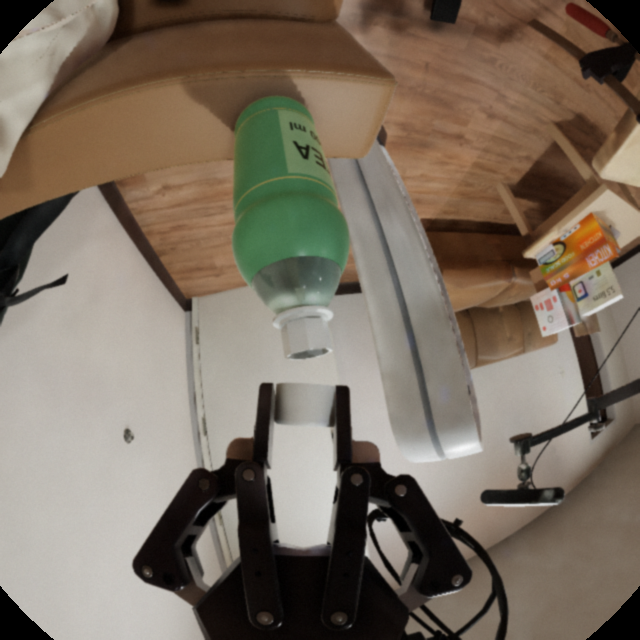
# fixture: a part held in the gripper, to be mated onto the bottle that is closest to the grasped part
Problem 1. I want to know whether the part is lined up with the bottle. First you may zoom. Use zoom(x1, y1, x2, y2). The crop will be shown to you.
zoom(220, 320, 350, 450)
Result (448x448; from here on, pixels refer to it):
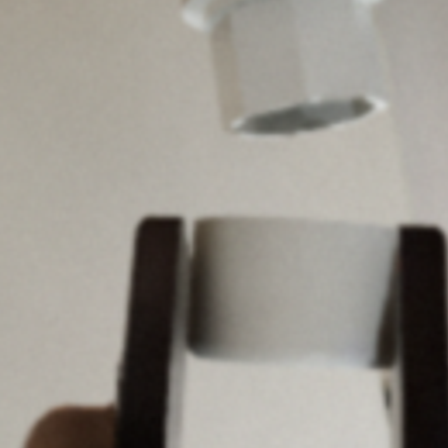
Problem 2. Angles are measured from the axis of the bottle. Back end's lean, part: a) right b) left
b
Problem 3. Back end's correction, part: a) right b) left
a
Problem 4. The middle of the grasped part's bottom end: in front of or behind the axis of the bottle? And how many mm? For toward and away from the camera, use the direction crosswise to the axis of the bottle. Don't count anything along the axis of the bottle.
Unclear from this view: probably between 6.0 mm in front and 5.0 mm behind. I'd look again from closer, or from another side.
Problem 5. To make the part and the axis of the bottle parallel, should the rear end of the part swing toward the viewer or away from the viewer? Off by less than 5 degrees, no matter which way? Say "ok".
ok
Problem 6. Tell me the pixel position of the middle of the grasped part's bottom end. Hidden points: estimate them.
(300, 229)
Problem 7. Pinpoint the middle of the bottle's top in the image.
(307, 118)
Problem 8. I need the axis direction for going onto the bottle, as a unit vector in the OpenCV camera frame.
[-0.16, -0.94, 0.31]
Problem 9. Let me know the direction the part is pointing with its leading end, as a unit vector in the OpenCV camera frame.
[0.04, -0.94, 0.33]
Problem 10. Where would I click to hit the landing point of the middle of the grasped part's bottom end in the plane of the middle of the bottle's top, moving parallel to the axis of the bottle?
(283, 119)
